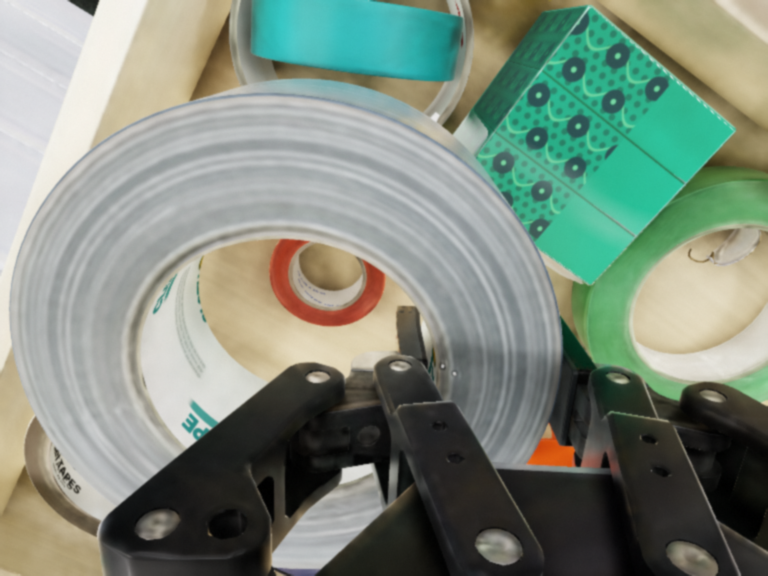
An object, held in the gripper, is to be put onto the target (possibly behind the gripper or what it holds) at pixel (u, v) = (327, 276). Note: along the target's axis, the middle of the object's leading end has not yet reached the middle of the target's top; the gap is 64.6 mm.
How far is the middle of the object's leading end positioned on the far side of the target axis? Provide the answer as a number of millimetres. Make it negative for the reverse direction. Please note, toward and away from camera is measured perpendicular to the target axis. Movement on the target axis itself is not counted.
-21.3
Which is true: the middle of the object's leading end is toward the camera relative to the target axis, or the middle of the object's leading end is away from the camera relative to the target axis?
toward
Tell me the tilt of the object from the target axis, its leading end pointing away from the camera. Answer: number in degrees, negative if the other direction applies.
1.4
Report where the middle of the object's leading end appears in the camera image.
(312, 298)
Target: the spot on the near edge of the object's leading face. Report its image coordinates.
(378, 89)
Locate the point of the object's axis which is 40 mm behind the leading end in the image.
(293, 361)
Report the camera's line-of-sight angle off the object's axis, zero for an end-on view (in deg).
26.4 degrees
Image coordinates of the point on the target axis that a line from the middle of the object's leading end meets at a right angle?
(304, 351)
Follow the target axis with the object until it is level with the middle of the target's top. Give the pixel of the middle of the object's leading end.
(334, 233)
